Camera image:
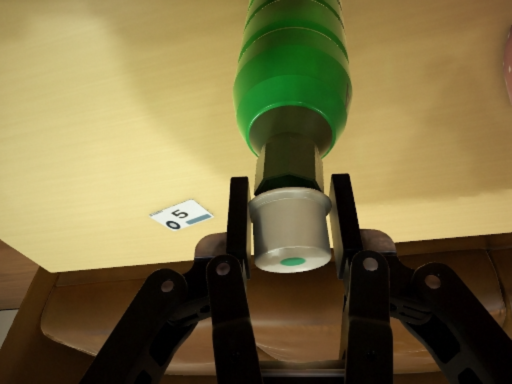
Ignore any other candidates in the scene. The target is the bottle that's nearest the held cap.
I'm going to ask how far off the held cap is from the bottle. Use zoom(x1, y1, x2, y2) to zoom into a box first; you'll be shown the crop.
zoom(220, 120, 360, 260)
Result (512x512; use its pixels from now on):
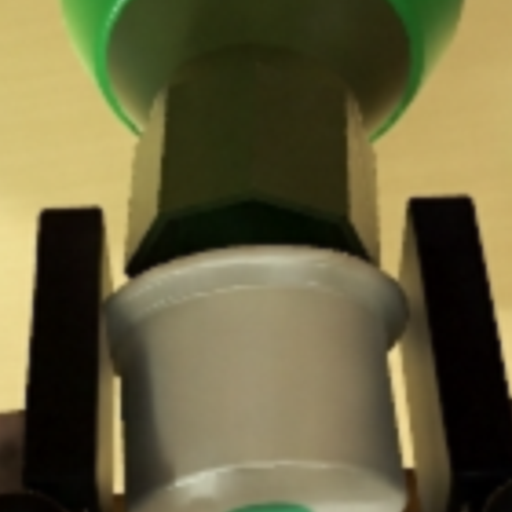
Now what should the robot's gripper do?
Tilt the held cap's back end 6 degrees left and 10 degrees to the near side, pivoting on its leading end. Shift the held cap 2 mm to the near side. Then slide it straight on.
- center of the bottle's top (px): [250, 276]
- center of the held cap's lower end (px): [248, 320]
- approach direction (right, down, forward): [0.07, -0.78, 0.62]
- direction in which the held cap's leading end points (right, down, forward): [-0.05, -0.88, 0.48]
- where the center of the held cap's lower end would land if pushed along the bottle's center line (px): [249, 287]
